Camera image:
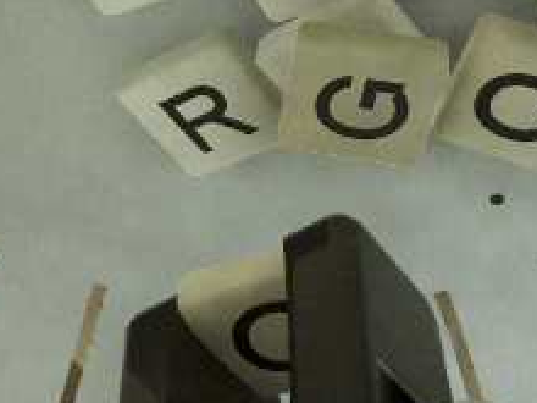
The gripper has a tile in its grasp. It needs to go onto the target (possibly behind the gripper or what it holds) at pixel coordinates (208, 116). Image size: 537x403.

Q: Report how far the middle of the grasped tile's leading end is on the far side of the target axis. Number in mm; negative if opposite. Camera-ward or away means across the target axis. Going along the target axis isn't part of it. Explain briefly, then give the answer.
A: Leading end at [282, 306], target at [208, 116]
Gap along the axis ≈ 28.8 mm
Pushed straight on, it lands at [299, 131]
Its miss has a component of 1.9 px away from the camera
Scale that way ≈ 5.34 px/mm
Offset = 1.9 / 5.34 = 0.4 mm
Answer: 0.4
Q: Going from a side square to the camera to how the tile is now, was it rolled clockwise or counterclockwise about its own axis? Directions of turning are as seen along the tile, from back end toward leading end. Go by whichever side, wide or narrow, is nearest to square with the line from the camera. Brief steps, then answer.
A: Across its leading end, its midline runs from [207, 327] to [361, 285]
Square to the camera, that would run from [200, 309] to [365, 304]
So it's rolled about 19° counterclockwise
Answer: Counterclockwise
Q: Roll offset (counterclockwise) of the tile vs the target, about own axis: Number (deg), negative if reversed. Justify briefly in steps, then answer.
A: Across its leading end, its midline runs from [207, 327] to [361, 285]
Matched to the target, that would run from [215, 337] to [354, 274]
So it's rolled about 12° clockwise
Answer: -12
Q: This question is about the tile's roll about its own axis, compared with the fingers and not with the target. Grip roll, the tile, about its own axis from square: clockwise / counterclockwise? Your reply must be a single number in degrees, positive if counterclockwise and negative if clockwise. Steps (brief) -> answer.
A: Across its leading end, its midline runs from [207, 327] to [361, 285]
Square in the fingers, that would run from [215, 338] to [353, 273]
So it's rolled about 13° clockwise
Answer: -13
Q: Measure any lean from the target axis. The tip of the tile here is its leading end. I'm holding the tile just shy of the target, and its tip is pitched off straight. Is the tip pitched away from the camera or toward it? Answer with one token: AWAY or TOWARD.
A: AWAY
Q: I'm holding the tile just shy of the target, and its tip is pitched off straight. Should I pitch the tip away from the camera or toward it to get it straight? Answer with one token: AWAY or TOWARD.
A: TOWARD
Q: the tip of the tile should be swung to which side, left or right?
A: right
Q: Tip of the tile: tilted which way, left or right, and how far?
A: 5° to the left
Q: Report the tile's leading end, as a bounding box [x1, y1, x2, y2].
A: [174, 228, 386, 376]
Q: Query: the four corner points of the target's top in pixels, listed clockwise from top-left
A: [110, 96], [225, 42], [304, 137], [192, 182]
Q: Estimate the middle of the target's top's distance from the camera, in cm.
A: 14.3 cm
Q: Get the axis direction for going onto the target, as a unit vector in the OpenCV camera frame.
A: [0.11, -0.65, 0.75]
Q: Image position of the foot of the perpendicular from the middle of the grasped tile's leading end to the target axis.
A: [175, 289]
